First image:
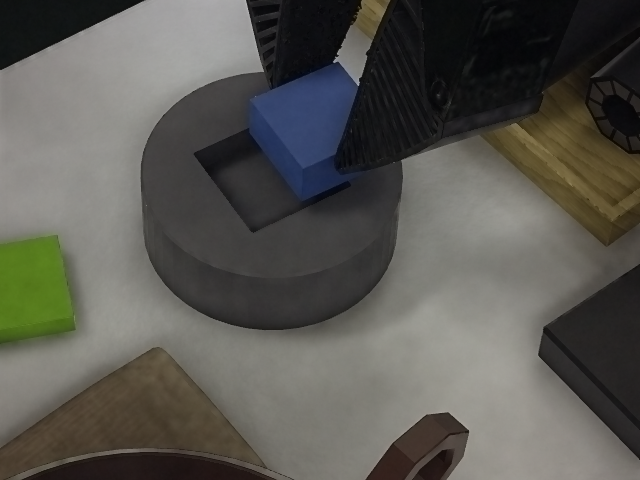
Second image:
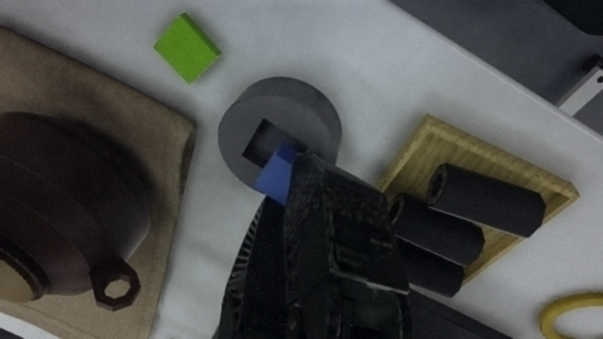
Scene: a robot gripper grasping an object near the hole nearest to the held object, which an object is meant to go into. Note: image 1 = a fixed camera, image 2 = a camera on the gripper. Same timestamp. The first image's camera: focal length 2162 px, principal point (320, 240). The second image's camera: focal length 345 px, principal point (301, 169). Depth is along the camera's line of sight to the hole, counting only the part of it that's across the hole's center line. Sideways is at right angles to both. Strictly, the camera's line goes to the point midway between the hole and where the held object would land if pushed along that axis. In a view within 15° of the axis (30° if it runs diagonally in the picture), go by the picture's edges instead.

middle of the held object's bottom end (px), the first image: (319, 147)
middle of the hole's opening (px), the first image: (272, 169)
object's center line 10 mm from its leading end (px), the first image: (320, 119)
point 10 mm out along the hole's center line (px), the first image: (272, 142)
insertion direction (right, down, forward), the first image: [-0.04, 0.59, 0.80]
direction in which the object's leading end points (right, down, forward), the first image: [-0.03, 0.61, 0.79]
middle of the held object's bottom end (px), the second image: (291, 170)
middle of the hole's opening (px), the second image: (275, 152)
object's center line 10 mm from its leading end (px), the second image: (286, 182)
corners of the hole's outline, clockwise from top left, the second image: (263, 117), (311, 148), (285, 182), (241, 155)
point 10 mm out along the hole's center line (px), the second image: (269, 163)
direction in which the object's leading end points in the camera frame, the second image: [0.20, -0.57, 0.80]
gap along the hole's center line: 0.3 cm
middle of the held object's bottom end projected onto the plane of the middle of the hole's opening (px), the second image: (292, 166)
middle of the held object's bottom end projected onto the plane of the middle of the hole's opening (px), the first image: (318, 155)

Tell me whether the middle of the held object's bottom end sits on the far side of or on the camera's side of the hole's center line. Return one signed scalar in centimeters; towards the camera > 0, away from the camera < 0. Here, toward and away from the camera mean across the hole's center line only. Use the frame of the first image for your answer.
-0.5

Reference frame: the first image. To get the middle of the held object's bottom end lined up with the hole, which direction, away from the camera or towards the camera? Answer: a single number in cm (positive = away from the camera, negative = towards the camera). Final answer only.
-0.5

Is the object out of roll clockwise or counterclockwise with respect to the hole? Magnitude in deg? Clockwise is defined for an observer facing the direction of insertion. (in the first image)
clockwise, 0.8°

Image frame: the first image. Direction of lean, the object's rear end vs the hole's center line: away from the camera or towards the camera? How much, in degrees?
away, 1.1°

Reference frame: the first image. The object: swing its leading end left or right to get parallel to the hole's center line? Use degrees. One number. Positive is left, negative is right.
0.2
